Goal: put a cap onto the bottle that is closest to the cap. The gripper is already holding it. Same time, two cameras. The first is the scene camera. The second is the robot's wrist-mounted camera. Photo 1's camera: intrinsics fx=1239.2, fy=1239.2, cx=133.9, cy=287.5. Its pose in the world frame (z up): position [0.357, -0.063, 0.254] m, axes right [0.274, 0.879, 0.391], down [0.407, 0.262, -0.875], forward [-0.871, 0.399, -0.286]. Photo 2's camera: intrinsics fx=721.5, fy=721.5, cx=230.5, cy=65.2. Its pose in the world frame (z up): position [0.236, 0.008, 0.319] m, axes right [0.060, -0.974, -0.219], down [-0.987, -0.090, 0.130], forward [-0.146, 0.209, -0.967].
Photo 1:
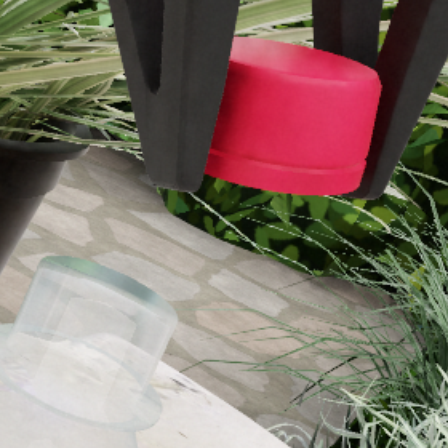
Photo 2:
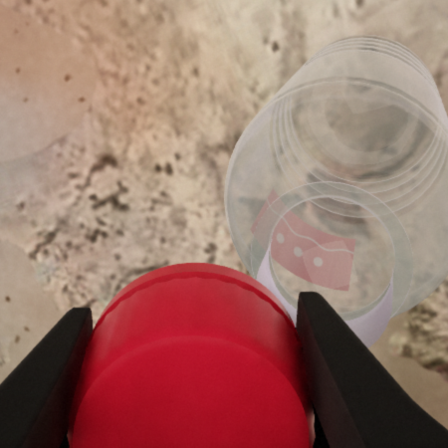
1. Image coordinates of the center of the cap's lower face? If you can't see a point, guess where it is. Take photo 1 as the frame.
[264, 164]
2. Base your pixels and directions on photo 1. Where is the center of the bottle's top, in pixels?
[109, 290]
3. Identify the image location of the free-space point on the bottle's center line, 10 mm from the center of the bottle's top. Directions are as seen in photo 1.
[132, 237]
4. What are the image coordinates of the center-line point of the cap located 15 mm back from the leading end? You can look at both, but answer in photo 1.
[282, 74]
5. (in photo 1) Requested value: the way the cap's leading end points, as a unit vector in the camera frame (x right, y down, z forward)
[-0.16, 0.92, 0.35]
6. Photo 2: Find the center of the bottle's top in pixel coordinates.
[322, 295]
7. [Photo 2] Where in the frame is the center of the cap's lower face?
[195, 362]
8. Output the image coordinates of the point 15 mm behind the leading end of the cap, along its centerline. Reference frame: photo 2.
[192, 429]
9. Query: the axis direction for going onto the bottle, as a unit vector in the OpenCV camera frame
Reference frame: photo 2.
[0.22, -0.13, 0.97]
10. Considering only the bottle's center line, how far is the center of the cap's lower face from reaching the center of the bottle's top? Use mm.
28.7 mm
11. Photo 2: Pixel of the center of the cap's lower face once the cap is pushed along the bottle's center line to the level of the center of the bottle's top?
[236, 281]
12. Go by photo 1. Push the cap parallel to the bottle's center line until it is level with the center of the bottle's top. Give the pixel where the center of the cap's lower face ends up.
[193, 315]
